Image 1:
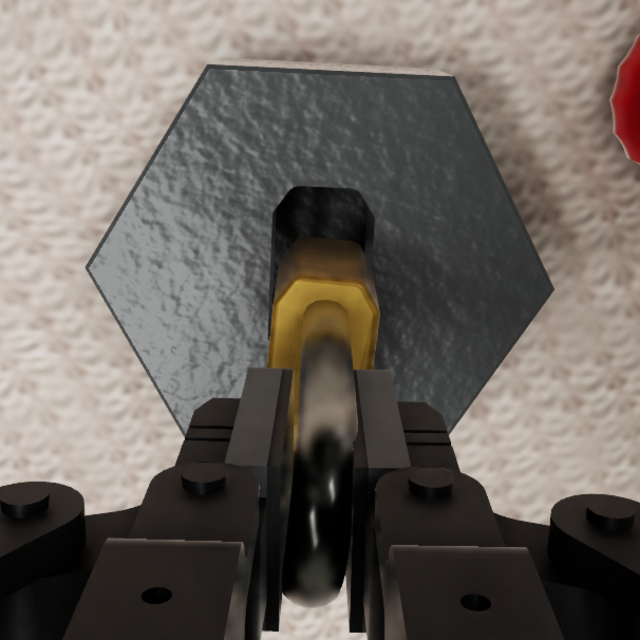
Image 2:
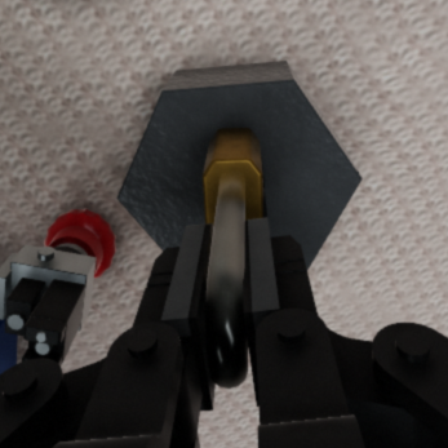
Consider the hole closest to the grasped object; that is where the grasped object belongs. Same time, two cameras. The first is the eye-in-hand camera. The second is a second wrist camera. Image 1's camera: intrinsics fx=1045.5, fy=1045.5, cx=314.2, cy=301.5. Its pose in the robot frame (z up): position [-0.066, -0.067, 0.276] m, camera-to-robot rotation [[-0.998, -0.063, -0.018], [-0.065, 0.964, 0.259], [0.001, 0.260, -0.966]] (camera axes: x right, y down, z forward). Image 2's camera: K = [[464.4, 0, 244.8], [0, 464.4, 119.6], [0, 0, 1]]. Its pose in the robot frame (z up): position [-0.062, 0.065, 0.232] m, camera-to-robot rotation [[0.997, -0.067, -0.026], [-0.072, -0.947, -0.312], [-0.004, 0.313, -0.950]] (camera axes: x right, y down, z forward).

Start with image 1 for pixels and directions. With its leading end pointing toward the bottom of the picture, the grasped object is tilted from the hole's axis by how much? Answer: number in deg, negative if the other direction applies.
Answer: -1
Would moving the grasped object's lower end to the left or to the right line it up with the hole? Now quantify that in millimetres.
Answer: 0 mm
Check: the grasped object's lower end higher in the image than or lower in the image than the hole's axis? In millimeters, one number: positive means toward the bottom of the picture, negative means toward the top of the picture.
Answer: 8
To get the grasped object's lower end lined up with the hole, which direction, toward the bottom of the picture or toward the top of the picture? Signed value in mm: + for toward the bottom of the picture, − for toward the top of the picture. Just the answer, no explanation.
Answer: -8
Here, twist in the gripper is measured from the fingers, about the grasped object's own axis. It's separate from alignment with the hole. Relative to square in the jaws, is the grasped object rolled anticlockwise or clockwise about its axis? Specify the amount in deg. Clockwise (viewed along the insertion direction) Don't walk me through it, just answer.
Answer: clockwise, 5 deg
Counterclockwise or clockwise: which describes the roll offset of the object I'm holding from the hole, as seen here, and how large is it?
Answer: Clockwise, 3°.
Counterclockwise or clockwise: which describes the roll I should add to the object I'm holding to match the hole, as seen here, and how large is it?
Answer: Counterclockwise, 3°.
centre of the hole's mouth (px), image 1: (320, 279)
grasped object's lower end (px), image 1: (319, 322)
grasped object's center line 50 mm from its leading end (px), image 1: (318, 418)
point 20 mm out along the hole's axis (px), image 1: (321, 305)
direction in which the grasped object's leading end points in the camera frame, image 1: [0.00, -0.28, 0.96]
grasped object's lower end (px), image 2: (235, 172)
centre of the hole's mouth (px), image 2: (238, 189)
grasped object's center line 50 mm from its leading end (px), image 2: (232, 245)
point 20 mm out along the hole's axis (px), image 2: (237, 215)
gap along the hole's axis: 2 mm
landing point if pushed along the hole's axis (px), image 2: (236, 169)
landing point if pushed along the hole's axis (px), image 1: (319, 319)
